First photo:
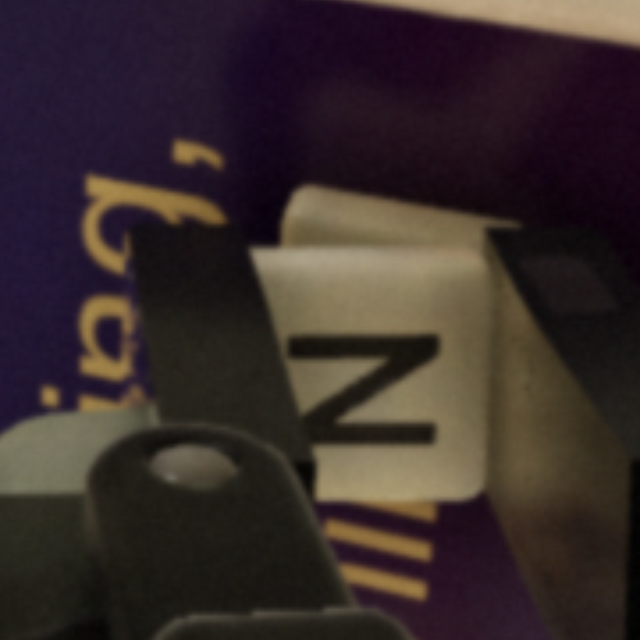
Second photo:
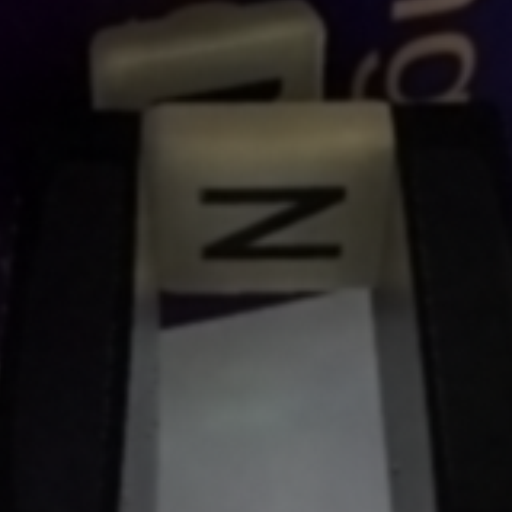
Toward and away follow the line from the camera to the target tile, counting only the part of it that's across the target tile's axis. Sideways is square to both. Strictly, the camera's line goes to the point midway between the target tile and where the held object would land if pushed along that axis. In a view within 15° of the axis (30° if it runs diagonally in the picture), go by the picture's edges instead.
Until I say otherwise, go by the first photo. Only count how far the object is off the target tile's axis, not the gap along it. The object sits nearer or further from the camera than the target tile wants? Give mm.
Nearer, 1 mm.
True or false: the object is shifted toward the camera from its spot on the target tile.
True
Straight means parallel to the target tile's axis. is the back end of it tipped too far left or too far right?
right
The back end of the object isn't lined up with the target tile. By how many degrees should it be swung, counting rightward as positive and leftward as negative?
-16.5°
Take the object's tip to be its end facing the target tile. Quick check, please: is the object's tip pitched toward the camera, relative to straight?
No
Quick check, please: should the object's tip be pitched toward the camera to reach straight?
Yes
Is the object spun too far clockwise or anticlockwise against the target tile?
anticlockwise
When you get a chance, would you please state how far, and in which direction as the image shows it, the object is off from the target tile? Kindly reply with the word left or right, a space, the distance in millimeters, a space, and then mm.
left 2 mm
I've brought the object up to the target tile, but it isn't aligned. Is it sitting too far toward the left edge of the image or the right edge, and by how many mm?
The left edge, 2 mm
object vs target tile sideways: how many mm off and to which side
2 mm, left
